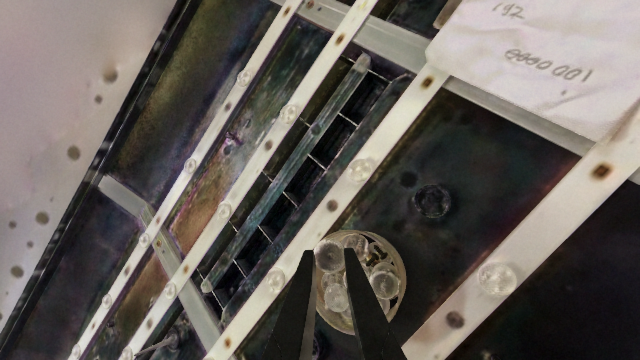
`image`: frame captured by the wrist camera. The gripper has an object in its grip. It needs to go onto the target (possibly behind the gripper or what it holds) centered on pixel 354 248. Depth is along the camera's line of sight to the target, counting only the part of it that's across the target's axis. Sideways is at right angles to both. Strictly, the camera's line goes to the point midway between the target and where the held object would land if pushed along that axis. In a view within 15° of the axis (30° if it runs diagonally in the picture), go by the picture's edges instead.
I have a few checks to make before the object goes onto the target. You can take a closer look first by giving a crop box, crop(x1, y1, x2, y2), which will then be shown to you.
crop(280, 210, 380, 310)
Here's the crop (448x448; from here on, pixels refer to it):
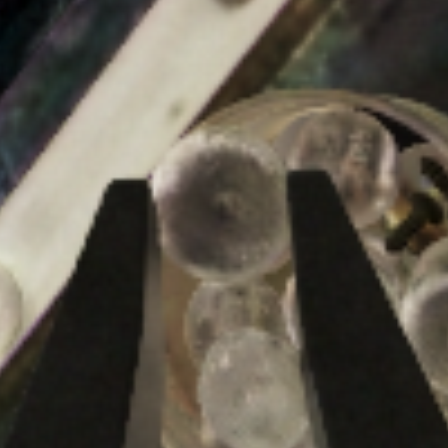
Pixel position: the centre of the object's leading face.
(223, 202)
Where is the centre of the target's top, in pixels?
(334, 170)
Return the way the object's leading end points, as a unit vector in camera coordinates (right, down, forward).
[0.05, 0.17, 0.98]
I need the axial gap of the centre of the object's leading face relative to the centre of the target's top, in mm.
34.7 mm
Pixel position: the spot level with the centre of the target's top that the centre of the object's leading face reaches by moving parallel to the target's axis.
(335, 171)
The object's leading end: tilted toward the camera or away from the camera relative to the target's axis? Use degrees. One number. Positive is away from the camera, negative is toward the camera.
23.7
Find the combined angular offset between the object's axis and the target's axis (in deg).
24.5°
